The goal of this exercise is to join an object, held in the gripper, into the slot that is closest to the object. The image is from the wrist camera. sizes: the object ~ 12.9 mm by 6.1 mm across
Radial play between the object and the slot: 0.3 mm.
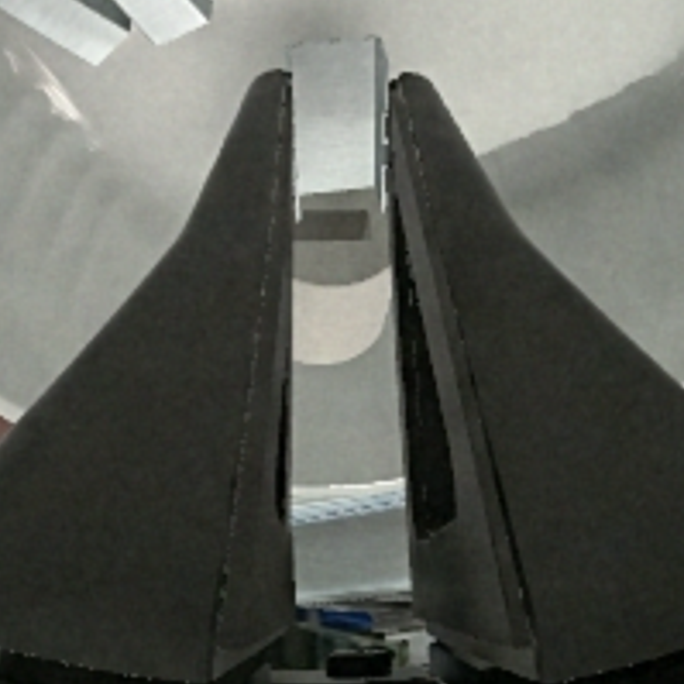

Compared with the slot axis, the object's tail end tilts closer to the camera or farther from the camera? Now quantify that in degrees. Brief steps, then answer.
If it were straight, the object would be seen about 37° from end-on
It's seen about 42° from end-on
Its tail end leans 42 - 37 = 5° farther from the camera, so its leading end points closer to the camera
Final answer: 5° farther
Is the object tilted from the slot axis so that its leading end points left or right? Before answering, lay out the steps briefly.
Leading end at (338, 202)
20 mm back along its center line: (336, 107)
If it were straight, that would be at (349, 116)
The difference has a component of 14.7 px left
At about 7.48 px/mm, that's 14.7 / 7.48 = 2.0 mm
Its tail end leans asin(2.0 / 20) = 6° that way, so its leading end points right
Final answer: Right
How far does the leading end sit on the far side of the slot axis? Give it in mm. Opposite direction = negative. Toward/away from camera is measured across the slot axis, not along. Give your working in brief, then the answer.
Leading end at (338, 202), slot at (330, 225)
Gap along the axis ≈ 15.8 mm
Pushed straight in, it lands at (331, 256)
Its miss has a component of 30.3 px closer to the camera
Scale that way ≈ 4.65 px/mm
Offset = 30.3 / 4.65 = 6.5 mm
Final answer: -6.5
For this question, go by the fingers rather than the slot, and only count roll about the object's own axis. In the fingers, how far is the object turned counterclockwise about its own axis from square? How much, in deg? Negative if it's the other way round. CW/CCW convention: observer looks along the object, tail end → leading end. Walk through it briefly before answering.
Across its leading end, its midline runs from (295, 206) to (381, 197)
Square in the fingers, that would run from (294, 203) to (382, 200)
So it's rolled about 6° counterclockwise
Final answer: 6
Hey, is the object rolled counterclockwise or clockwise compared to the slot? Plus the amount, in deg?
4° counterclockwise
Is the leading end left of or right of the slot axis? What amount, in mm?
0.8 mm right
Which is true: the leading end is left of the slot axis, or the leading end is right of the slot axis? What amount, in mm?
0.8 mm right
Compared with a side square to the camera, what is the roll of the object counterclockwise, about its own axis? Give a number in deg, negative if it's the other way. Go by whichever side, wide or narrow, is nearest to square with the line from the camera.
7
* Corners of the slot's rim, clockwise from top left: (289, 210), (368, 209), (372, 240), (290, 241)
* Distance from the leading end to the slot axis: 6.6 mm
